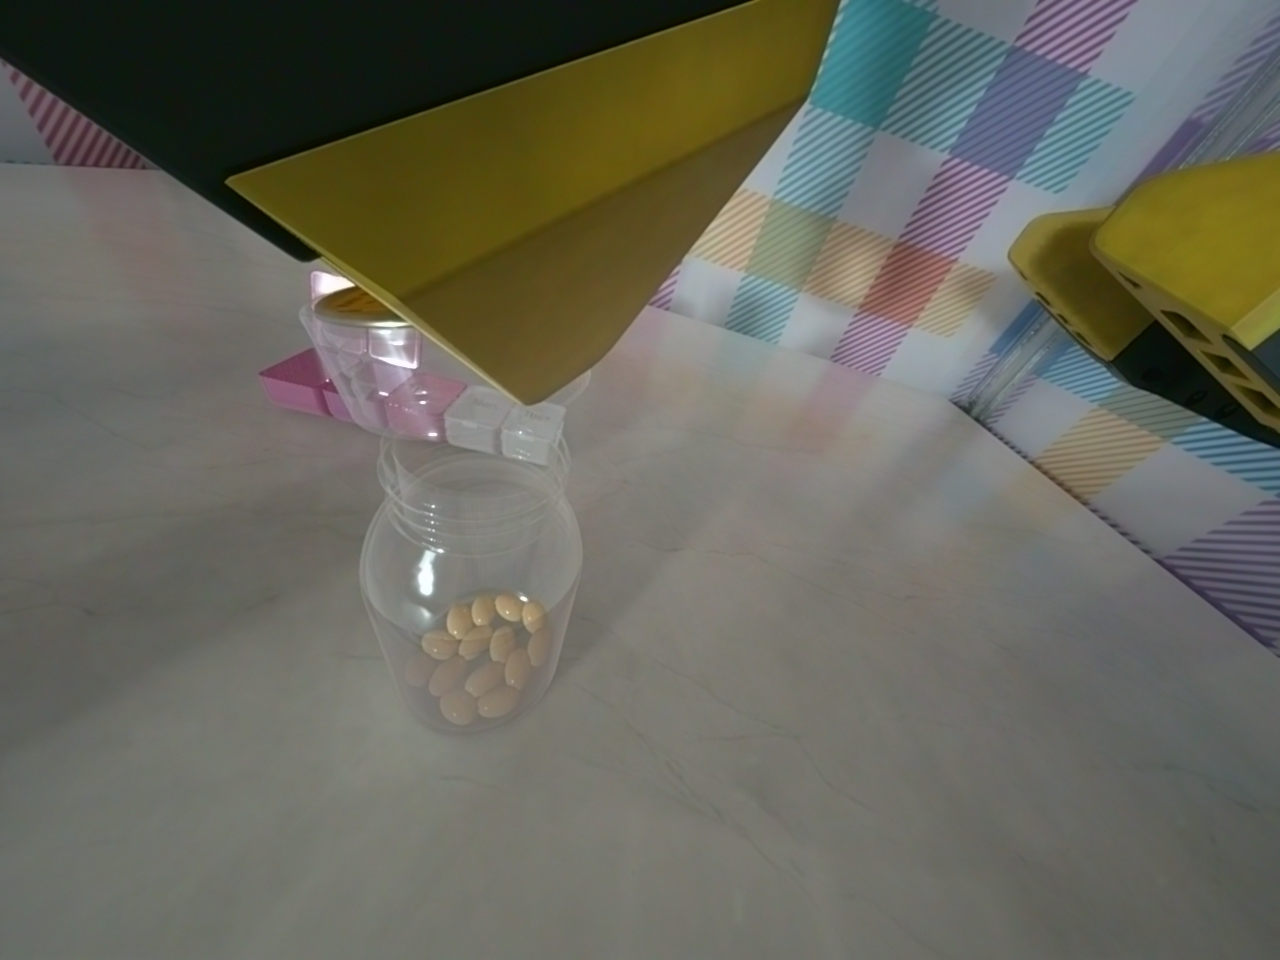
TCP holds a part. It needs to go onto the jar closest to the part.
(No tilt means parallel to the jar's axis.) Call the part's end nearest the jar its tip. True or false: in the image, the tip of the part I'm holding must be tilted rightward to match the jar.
False
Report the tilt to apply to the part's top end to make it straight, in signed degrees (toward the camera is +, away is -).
+6°
